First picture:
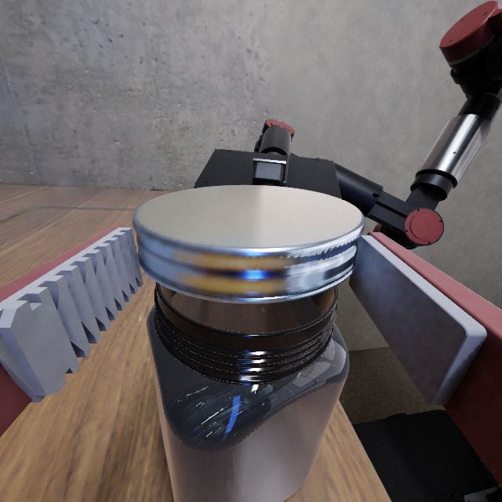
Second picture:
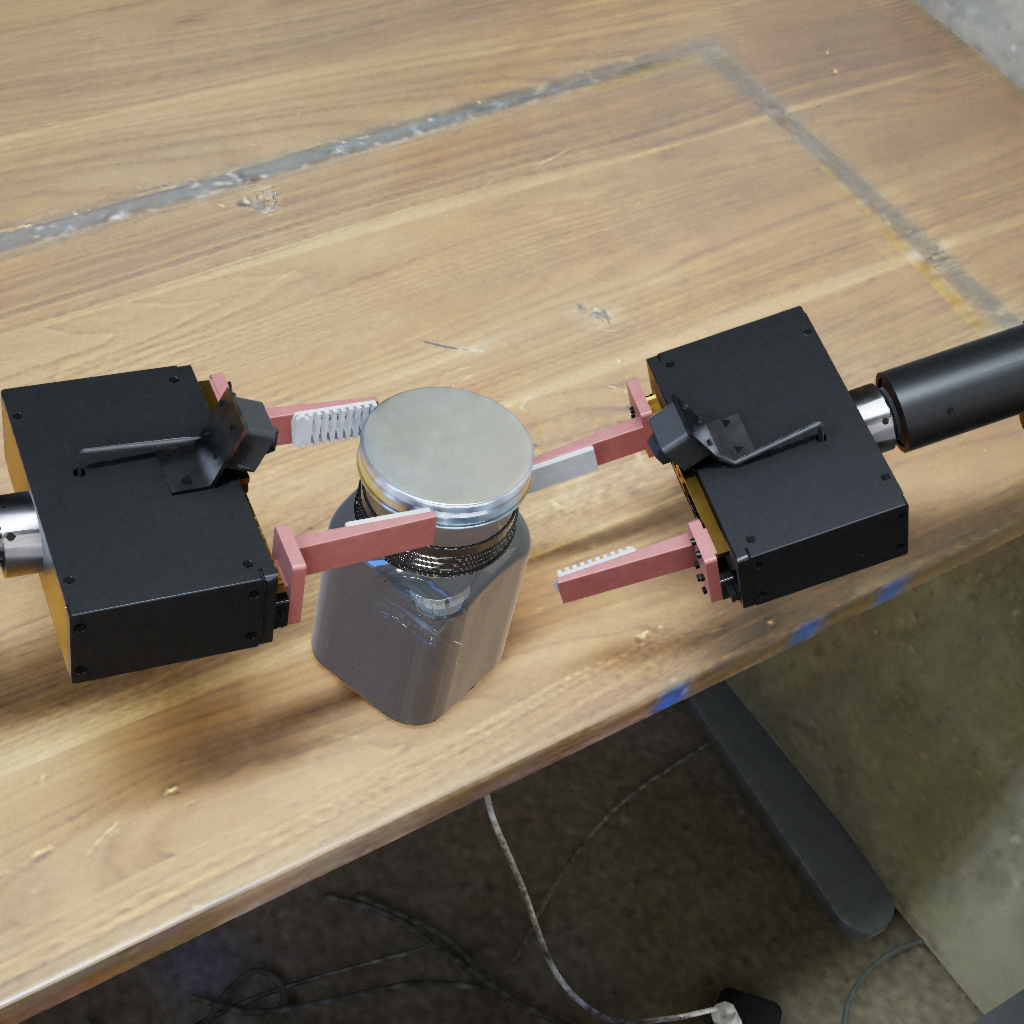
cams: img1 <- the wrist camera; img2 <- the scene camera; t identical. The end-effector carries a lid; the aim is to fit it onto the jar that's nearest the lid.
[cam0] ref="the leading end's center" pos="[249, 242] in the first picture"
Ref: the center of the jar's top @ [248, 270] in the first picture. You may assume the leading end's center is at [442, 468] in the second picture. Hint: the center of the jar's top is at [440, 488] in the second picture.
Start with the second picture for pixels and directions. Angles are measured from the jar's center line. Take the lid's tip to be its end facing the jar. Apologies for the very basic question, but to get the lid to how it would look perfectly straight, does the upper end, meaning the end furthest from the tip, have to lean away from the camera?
No
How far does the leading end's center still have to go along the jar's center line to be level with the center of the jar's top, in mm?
14 mm
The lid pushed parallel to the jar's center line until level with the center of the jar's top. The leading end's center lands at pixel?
[438, 487]
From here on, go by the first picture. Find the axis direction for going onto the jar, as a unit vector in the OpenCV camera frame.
[-0.08, 0.90, 0.43]
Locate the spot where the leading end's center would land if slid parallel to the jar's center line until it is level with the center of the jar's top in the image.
[246, 271]
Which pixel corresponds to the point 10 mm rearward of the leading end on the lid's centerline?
[249, 218]
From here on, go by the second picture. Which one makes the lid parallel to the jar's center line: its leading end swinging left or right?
left
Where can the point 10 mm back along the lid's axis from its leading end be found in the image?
[445, 452]
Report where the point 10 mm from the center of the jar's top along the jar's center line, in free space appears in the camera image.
[443, 474]
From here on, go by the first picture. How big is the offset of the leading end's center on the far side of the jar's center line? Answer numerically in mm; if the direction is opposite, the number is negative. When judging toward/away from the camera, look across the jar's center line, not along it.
-1
